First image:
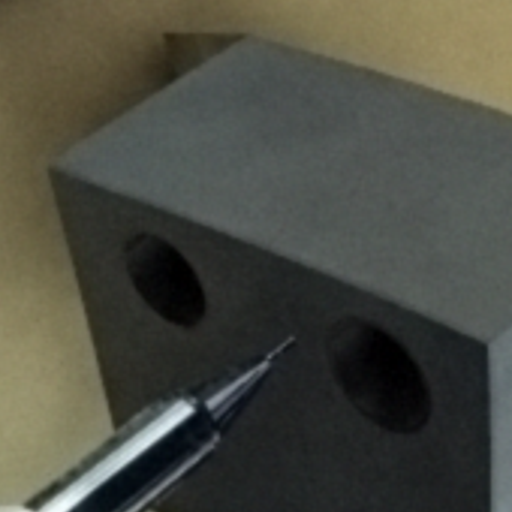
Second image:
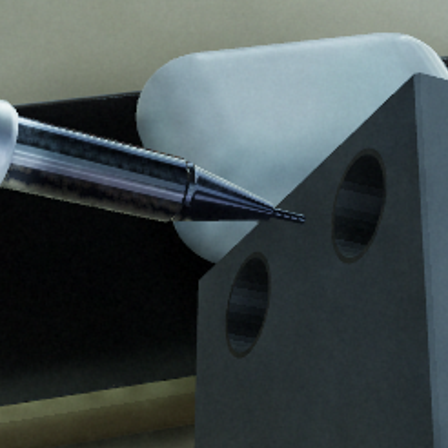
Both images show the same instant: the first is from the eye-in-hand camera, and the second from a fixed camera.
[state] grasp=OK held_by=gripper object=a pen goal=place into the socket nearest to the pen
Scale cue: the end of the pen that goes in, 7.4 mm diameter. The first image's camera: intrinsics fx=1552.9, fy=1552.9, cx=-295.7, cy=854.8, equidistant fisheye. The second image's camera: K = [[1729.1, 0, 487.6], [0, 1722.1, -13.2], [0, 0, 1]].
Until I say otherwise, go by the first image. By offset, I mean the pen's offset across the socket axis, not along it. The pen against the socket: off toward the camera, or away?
away
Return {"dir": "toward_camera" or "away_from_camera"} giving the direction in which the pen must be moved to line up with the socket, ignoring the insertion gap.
{"dir": "toward_camera"}
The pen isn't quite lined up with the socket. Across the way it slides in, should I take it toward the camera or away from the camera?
toward
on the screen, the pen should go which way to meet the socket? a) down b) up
a
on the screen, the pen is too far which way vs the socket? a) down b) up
b
